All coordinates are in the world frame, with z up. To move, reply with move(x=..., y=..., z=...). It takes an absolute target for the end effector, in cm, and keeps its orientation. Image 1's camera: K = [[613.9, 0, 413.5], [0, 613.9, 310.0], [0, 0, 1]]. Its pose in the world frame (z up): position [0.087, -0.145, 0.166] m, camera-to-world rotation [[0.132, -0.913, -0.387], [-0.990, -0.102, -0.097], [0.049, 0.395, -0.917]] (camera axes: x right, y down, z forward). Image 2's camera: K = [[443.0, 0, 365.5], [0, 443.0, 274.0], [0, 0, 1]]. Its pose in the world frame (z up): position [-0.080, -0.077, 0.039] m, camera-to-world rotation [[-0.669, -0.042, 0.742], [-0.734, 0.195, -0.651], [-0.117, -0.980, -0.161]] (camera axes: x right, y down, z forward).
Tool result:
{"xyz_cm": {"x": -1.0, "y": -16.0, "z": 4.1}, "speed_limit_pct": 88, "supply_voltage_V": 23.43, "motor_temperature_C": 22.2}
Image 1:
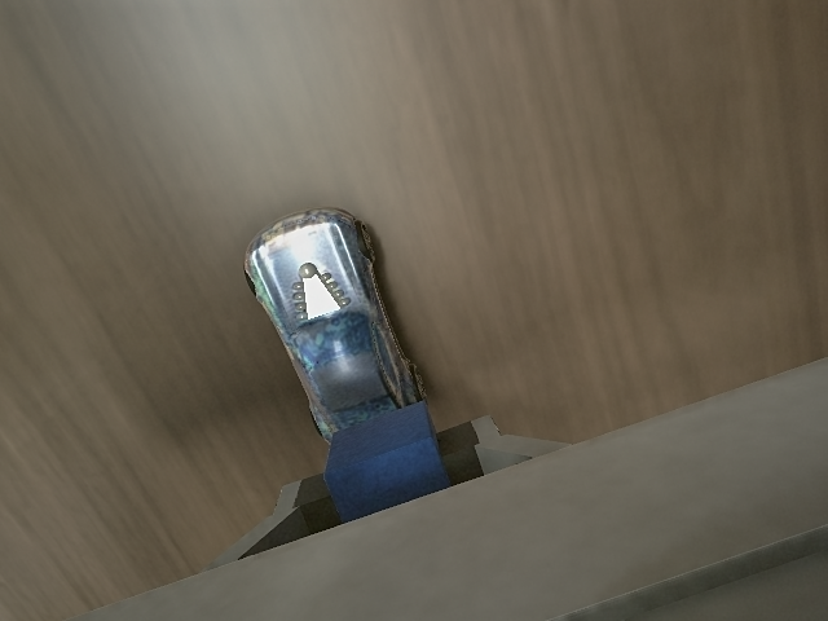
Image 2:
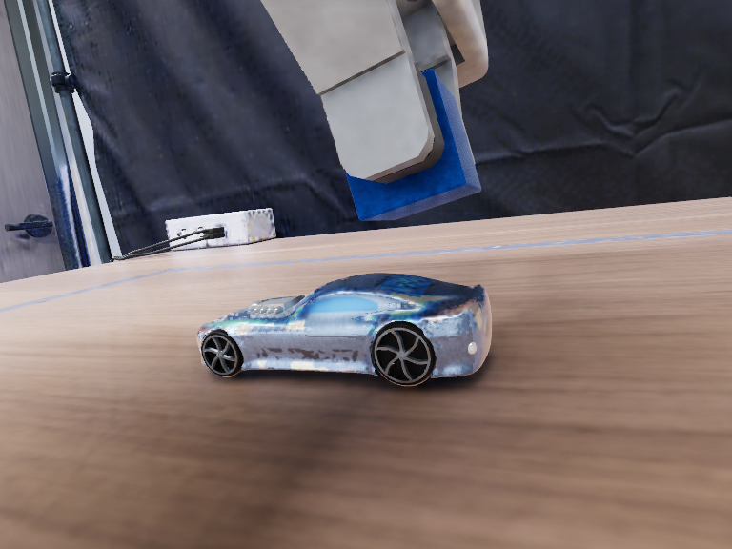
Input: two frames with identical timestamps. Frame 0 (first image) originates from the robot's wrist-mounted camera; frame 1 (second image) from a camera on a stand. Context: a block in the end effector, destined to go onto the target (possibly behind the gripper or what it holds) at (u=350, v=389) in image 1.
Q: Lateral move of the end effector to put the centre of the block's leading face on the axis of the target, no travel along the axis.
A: move(x=0.0, y=-14.7, z=4.1)
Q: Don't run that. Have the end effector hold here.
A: move(x=-1.0, y=-16.0, z=4.1)
